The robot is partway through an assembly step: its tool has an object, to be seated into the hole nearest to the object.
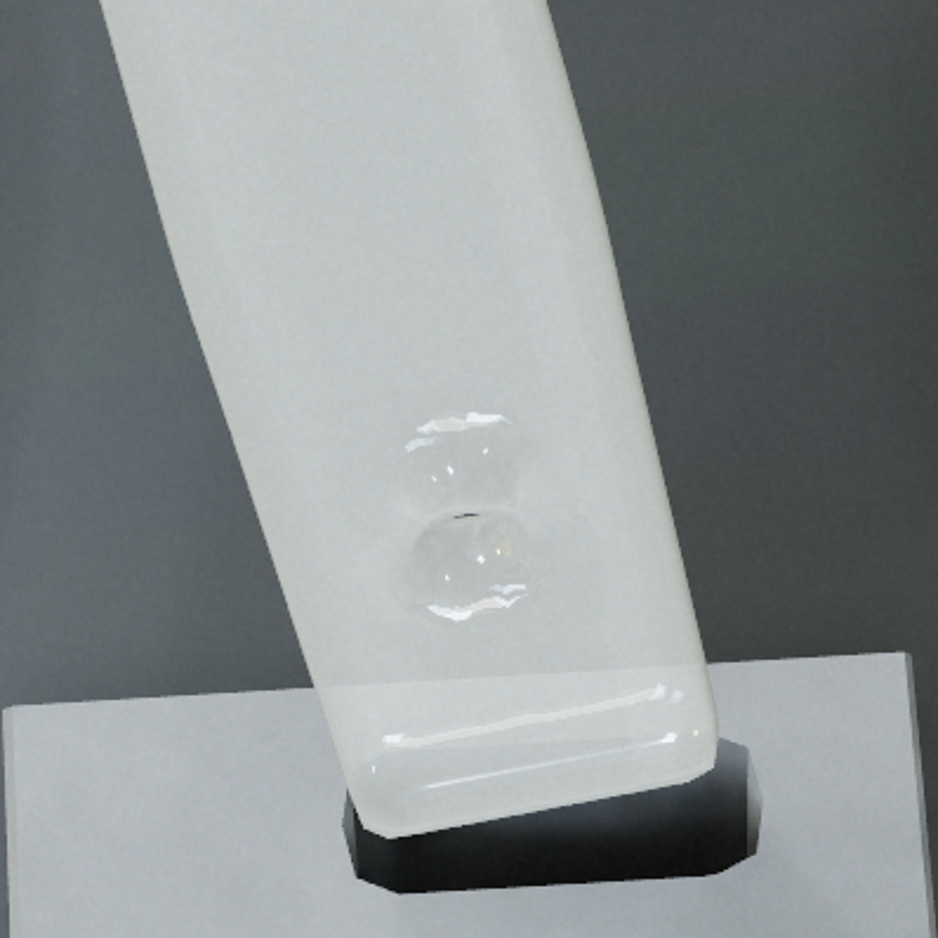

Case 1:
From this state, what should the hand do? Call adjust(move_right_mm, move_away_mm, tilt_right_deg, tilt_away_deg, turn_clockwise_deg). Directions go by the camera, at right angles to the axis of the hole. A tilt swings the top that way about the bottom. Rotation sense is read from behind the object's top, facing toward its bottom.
adjust(0.5, -0.1, 9, -11, 4)
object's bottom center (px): (541,779)
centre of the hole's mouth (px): (552,813)
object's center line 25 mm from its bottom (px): (444,447)
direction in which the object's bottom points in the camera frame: [0.23, 0.61, 0.76]
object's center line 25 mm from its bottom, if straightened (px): (531,527)
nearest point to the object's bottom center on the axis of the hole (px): (551,780)
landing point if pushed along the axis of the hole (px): (542,812)
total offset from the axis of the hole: 0 mm
